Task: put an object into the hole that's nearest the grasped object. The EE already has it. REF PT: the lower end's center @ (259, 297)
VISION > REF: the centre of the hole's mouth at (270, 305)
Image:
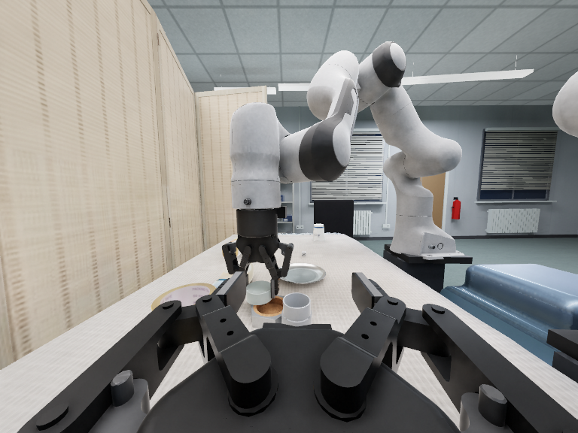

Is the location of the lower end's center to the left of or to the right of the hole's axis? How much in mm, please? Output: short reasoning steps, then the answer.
Lower end at (259, 297), hole at (270, 305)
Gap along the axis ≈ 4.4 mm
Pushed straight in, it lands at (259, 299)
Its miss has a component of 10.9 px left
Scale that way ≈ 0.53 px/mm
Offset = 10.9 / 0.53 = 20.6 mm
Answer: 20.6 mm left

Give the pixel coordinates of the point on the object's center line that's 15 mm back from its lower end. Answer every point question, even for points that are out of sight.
(259, 290)

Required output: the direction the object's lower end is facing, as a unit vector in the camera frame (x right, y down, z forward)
[0.01, 0.99, 0.11]

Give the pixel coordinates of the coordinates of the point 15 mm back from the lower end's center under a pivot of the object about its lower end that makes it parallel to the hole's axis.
(259, 290)
